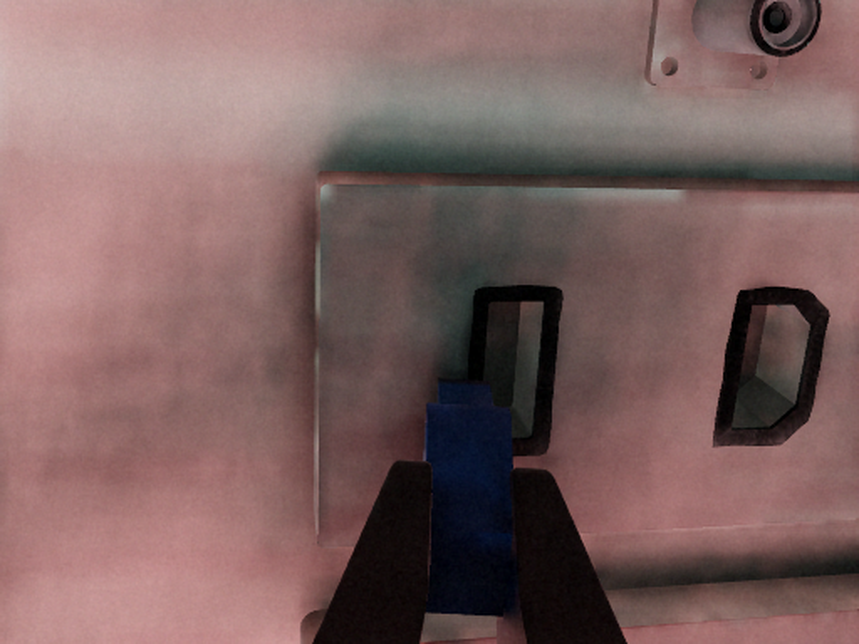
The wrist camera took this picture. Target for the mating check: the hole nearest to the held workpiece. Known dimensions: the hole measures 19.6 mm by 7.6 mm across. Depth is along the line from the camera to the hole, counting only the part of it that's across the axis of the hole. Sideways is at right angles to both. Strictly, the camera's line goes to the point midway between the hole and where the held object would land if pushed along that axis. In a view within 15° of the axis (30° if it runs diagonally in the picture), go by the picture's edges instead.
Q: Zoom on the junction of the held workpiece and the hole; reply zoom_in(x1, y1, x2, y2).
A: zoom_in(220, 154, 710, 644)
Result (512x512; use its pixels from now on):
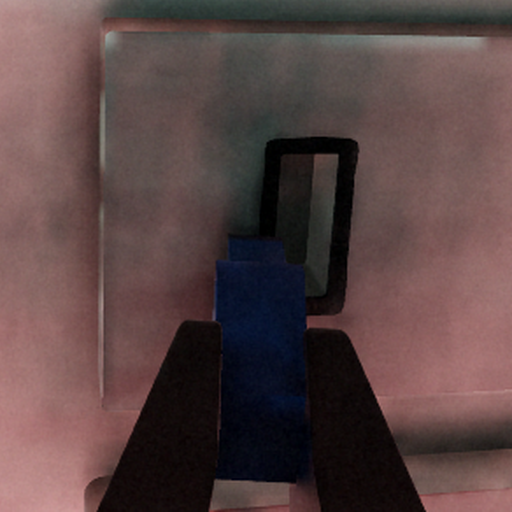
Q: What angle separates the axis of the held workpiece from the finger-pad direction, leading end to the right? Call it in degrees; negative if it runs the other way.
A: 0
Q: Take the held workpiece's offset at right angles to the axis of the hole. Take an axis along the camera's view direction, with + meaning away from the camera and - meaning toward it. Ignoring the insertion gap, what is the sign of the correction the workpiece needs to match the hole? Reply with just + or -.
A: -
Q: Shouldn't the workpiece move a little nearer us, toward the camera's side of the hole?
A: Yes
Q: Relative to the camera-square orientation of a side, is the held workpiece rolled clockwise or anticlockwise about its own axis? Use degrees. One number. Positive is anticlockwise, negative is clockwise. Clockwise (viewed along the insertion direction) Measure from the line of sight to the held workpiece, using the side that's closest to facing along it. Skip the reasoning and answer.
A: -7
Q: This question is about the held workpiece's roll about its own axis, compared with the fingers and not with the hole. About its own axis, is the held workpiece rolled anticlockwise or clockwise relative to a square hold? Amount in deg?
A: Anticlockwise, 1°
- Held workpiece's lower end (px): [249, 304]
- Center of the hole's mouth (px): [304, 228]
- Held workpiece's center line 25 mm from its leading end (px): [257, 426]
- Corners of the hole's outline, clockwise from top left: [280, 153], [341, 152], [327, 298], [270, 300]
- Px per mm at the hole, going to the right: 8.1
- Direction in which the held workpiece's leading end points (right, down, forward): [0.00, -0.34, 0.94]
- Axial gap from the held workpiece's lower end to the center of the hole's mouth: 5 mm
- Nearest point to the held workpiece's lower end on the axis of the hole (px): [314, 242]
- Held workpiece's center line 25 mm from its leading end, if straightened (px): [302, 421]
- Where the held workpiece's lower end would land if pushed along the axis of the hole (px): [242, 288]
